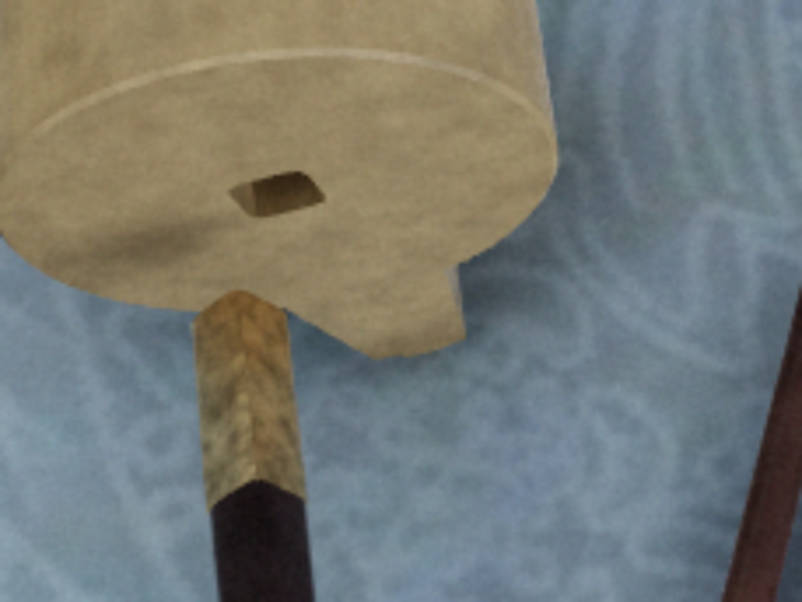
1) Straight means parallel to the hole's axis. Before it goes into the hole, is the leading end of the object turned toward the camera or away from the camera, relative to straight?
away
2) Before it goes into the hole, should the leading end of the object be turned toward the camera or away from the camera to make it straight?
toward
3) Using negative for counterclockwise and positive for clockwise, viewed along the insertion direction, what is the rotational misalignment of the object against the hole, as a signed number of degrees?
-24°
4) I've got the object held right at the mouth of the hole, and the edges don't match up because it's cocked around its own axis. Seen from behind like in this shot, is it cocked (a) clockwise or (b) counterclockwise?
b
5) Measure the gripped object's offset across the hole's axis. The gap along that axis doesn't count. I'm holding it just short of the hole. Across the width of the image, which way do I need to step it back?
To the right.
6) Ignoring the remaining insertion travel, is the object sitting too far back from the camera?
Yes.
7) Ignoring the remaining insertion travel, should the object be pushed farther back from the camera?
No.
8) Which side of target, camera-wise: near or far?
Far.
